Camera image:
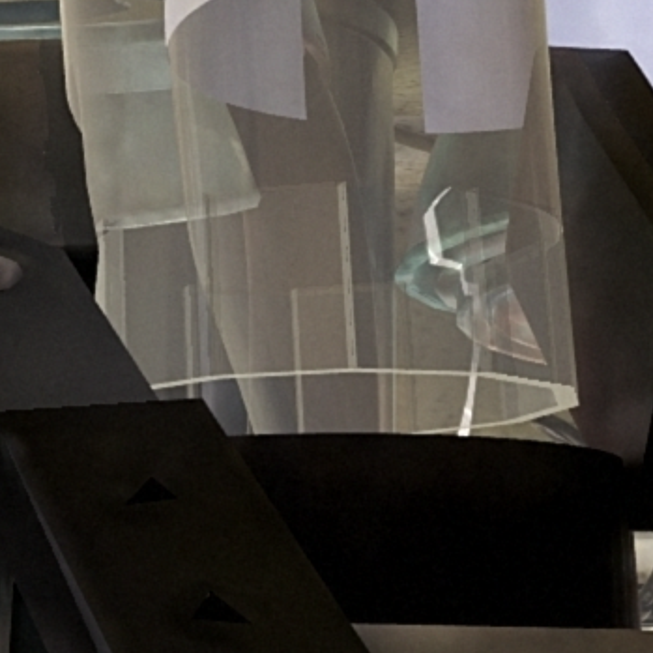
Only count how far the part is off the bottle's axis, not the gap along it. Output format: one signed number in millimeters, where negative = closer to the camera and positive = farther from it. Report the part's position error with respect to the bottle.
4.5
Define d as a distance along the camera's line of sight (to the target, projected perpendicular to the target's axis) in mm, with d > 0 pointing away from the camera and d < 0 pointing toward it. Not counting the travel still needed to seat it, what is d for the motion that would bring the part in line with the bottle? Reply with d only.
-4.5
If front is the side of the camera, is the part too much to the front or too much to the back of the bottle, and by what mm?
Too much to the back, 4.5 mm.
